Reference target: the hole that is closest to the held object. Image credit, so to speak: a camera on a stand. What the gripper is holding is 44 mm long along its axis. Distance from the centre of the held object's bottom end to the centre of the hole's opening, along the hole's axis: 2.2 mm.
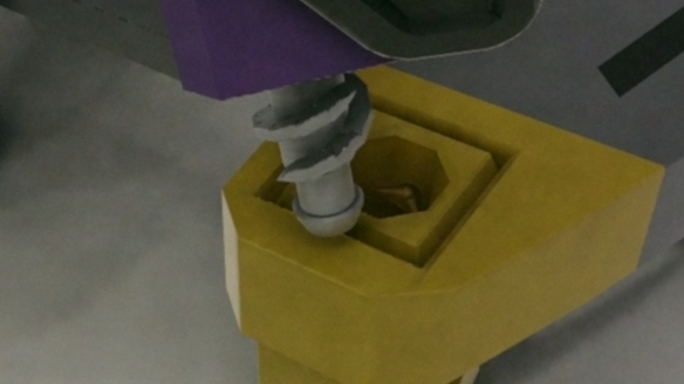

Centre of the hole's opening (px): (387, 170)
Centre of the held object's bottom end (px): (331, 222)
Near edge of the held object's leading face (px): (329, 241)
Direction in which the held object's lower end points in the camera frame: [0.27, 0.73, 0.62]
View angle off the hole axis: 46°
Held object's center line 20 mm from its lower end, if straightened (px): (337, 66)
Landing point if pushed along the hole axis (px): (331, 236)

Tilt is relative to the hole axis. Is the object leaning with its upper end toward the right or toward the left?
Its upper end is leaning toward the left.

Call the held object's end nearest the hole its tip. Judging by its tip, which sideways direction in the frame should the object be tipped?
Left

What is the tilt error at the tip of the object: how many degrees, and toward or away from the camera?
7° toward the camera

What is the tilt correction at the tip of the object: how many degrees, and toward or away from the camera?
7° away from the camera

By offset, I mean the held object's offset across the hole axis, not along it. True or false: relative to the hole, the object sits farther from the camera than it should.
False
